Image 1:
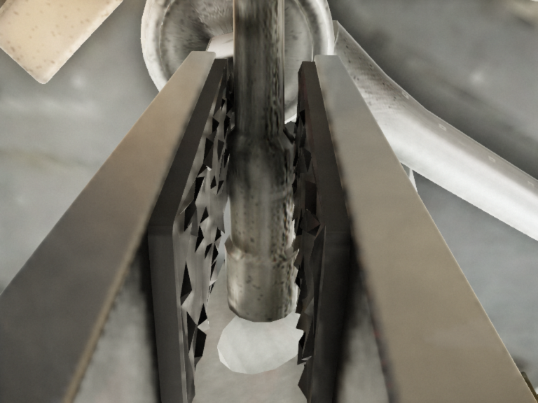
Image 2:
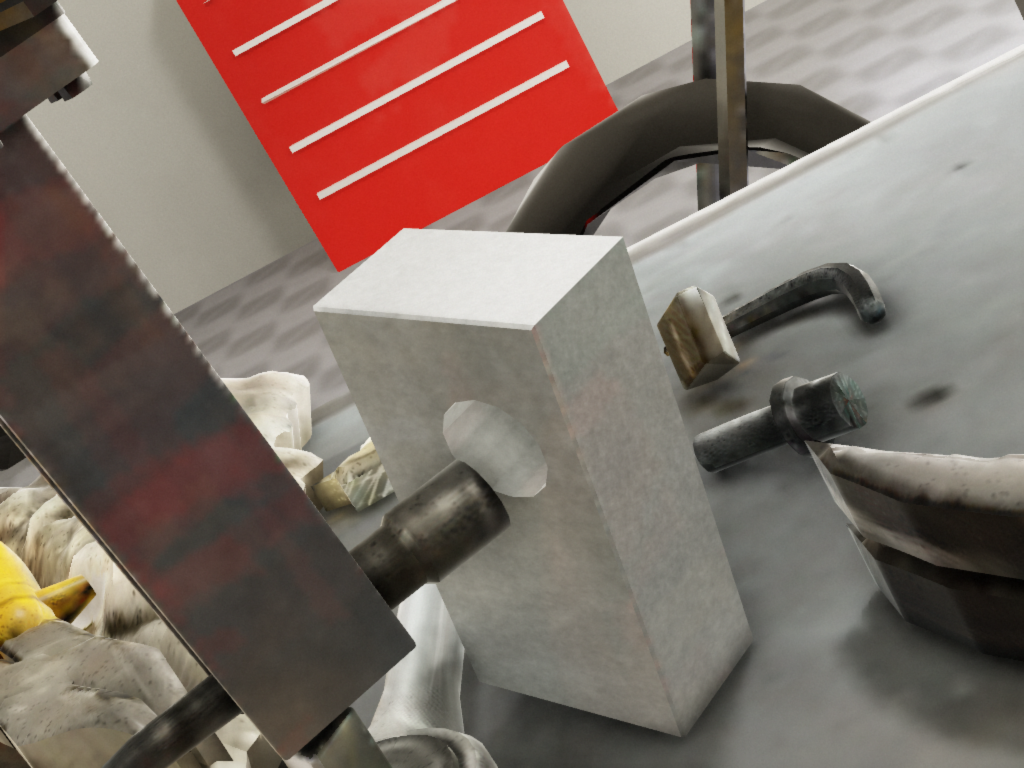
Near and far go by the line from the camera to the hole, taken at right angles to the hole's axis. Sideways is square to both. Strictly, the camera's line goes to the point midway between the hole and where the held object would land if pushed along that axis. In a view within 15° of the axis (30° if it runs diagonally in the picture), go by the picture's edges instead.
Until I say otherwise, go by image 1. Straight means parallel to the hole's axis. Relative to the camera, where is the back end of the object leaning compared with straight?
Toward the camera
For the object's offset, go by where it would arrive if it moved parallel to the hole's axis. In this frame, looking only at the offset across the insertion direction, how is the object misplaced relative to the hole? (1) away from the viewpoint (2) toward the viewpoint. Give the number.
1
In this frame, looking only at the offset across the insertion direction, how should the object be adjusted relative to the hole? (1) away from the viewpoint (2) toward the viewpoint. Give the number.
2
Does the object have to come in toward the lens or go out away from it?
in
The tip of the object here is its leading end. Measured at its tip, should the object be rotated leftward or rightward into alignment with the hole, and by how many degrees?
Rightward, 18.1°
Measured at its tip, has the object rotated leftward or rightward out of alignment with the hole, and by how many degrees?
Leftward, 18.1°
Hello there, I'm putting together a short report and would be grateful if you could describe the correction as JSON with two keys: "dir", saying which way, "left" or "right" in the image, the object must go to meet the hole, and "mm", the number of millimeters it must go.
{"dir": "left", "mm": 2.7}
